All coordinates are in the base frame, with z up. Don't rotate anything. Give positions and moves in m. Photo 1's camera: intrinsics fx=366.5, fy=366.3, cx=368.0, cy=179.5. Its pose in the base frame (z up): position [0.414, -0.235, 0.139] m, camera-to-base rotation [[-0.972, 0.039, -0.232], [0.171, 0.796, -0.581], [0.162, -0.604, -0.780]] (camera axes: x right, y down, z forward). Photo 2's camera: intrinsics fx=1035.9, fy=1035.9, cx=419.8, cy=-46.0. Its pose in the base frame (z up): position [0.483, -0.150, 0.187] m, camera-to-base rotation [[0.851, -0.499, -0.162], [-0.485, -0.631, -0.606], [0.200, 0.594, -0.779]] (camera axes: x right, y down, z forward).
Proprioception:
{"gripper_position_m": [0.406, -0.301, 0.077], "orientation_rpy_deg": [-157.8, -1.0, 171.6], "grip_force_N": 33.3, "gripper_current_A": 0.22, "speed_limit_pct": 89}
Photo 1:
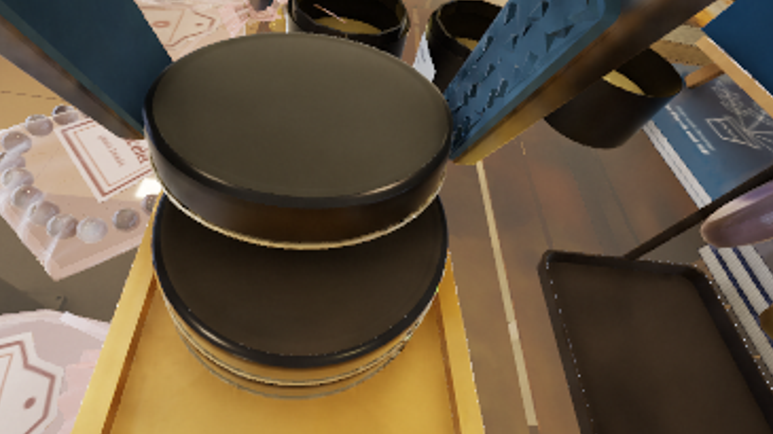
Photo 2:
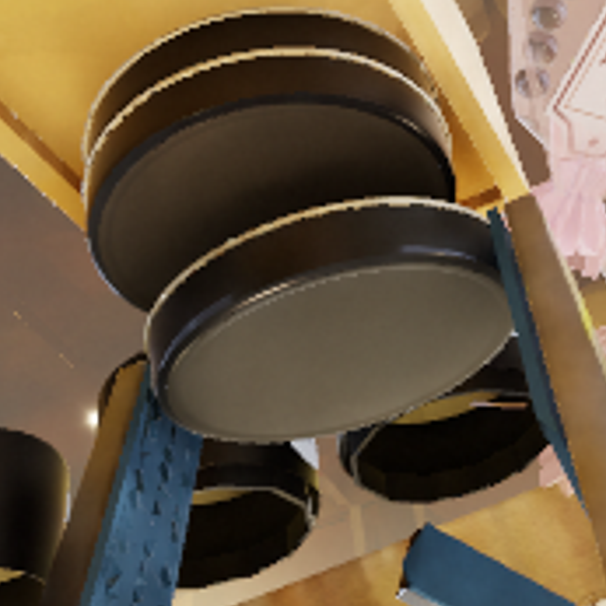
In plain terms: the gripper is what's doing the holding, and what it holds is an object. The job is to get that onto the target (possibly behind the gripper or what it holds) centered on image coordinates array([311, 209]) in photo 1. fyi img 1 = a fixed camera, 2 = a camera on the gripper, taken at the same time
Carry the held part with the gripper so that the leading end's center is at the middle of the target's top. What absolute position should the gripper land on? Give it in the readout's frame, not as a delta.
[0.407, -0.284, 0.070]
